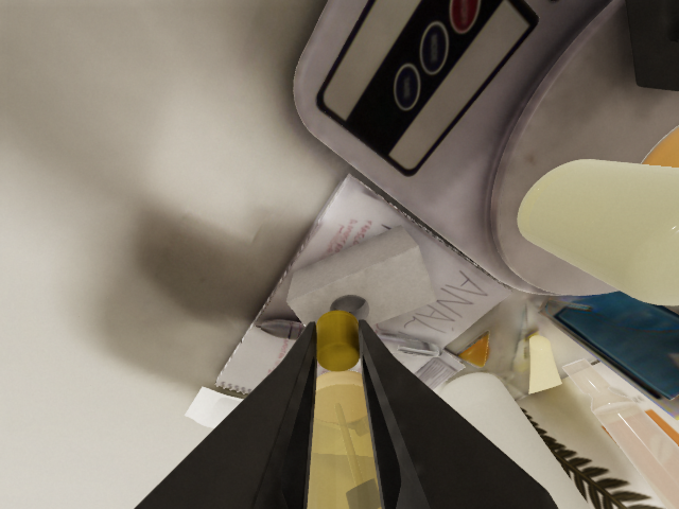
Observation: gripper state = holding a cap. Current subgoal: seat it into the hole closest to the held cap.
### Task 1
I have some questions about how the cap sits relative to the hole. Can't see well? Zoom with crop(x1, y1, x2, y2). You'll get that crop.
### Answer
crop(280, 280, 390, 390)
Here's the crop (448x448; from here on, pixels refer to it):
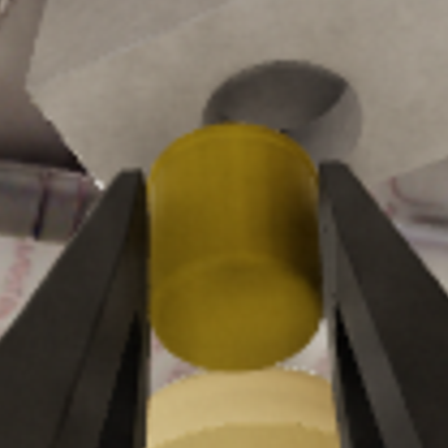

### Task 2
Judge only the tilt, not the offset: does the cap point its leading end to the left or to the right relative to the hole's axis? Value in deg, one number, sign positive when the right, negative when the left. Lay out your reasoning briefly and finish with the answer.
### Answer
Leading end at x=233, y=188
10 mm back along its center line: x=235, y=252
If it were straight, that would be at x=236, y=253
The difference has a component of 1.3 px to the left
At about 8.58 px/mm, that's 1.3 / 8.58 = 0.2 mm
Its tail end leans asin(0.2 / 10) = 1° that way, so its leading end points to the right
Answer: 1

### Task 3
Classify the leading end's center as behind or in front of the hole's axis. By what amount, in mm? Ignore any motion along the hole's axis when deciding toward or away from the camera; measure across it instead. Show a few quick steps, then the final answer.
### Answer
Leading end at x=233, y=188, hole at x=282, y=125
Gap along the axis ≈ 13.3 mm
Pushed straight in, it lands at x=229, y=115
Its miss has a component of 14.4 px toward the viewer
Scale that way ≈ 5.42 px/mm
Offset = 14.4 / 5.42 = 2.7 mm
Answer: 2.7 mm in front
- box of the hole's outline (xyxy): [200, 60, 363, 185]
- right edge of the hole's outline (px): x=364, y=118
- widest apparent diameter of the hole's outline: 164 px
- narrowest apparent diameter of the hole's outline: 123 px
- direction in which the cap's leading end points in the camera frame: [-0.03, -0.46, 0.89]
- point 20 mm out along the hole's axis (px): x=296, y=240
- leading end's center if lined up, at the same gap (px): x=291, y=198
